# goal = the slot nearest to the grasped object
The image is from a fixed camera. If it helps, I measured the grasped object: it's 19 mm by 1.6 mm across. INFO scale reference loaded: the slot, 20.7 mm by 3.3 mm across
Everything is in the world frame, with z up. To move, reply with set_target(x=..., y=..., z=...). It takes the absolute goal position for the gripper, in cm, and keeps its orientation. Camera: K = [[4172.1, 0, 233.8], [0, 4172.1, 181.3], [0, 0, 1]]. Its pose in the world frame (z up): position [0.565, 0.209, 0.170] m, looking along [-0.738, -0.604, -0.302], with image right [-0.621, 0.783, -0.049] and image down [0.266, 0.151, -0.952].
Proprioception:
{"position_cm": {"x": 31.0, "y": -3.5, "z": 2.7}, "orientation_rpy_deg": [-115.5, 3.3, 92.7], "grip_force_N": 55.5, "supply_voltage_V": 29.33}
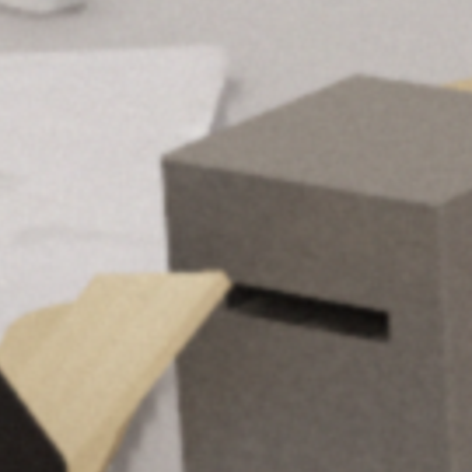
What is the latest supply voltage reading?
29.33 V
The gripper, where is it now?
{"x": 31.0, "y": -3.5, "z": 2.7}
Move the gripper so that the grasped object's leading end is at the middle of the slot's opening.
set_target(x=28.7, y=-3.6, z=1.6)
